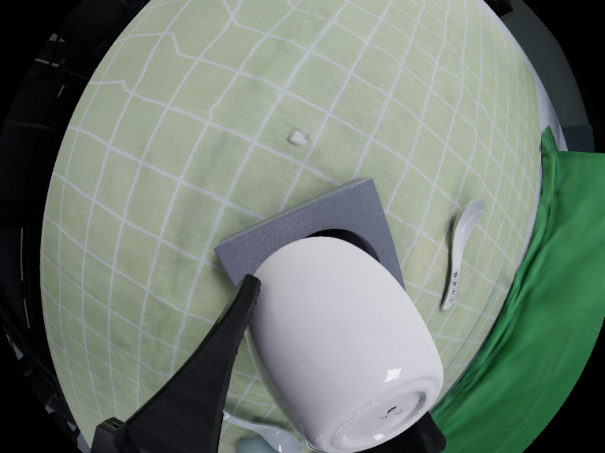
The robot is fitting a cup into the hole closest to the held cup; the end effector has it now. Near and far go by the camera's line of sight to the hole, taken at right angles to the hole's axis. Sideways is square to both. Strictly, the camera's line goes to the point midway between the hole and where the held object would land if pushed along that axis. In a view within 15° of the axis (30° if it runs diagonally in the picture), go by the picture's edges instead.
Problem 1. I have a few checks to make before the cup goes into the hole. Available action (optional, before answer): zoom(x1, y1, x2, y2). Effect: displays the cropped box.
zoom(120, 103, 470, 453)
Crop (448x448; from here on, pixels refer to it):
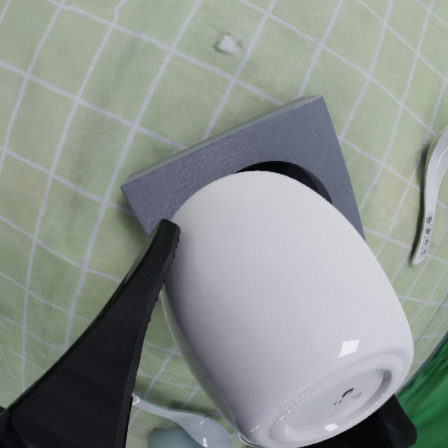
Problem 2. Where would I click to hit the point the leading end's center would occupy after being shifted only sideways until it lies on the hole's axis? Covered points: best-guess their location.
[288, 257]
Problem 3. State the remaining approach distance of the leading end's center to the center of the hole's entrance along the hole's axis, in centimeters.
2.6 cm
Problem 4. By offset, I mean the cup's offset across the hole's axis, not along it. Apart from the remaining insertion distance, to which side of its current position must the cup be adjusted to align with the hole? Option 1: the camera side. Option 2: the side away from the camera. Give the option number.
2
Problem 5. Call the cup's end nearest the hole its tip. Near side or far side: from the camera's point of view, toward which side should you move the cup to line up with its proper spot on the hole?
Far side
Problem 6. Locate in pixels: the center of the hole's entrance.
[271, 234]
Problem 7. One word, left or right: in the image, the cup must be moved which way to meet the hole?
right
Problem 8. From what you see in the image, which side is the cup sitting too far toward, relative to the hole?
The left
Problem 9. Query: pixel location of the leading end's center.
[251, 259]
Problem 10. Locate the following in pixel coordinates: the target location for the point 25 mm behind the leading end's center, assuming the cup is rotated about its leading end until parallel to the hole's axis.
[268, 292]
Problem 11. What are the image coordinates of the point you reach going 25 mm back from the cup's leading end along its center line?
[270, 292]
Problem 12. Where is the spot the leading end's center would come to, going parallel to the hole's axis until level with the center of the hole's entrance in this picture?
[239, 235]
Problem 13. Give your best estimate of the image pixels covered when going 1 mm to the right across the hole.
1.9
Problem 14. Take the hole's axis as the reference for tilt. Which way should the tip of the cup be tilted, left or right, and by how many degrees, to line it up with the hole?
Right, 2 degrees
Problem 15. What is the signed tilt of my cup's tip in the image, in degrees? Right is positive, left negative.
-2°
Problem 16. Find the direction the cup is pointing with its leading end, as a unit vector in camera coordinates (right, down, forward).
[-0.21, -0.14, 0.97]
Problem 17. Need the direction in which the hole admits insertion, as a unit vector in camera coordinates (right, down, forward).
[-0.18, -0.15, 0.97]
